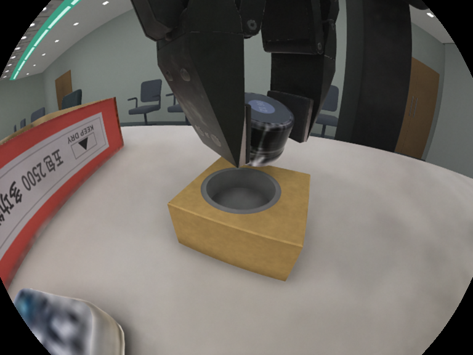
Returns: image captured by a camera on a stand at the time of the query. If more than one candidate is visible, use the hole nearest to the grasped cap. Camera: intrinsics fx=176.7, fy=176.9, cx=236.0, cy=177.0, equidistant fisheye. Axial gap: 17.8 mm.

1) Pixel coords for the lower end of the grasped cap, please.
(250, 142)

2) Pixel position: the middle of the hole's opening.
(240, 186)

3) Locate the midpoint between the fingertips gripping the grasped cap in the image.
(258, 141)

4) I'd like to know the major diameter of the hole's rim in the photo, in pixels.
69

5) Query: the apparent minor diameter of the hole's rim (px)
40

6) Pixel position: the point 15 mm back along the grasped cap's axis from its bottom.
(258, 116)

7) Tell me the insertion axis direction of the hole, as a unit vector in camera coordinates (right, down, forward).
[-0.02, 0.85, 0.52]

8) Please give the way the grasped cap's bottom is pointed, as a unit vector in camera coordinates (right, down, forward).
[-0.18, 0.63, 0.76]

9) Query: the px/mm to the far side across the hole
1.2

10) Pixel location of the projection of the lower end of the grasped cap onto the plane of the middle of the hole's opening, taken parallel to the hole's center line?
(248, 174)

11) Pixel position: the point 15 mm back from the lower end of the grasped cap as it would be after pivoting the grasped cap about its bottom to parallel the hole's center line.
(251, 112)

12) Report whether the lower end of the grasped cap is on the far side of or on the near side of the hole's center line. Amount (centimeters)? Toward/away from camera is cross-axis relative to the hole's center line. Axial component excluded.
1.13 cm to the far side

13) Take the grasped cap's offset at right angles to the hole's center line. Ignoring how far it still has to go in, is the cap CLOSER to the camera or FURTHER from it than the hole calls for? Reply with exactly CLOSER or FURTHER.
FURTHER

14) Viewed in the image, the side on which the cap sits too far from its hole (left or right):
Right

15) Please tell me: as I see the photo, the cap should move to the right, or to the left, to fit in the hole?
To the left

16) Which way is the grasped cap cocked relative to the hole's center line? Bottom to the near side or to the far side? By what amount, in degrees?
18° to the far side

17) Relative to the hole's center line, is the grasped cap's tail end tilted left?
no

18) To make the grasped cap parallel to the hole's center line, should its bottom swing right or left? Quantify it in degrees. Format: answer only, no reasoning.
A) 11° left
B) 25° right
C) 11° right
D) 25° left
C
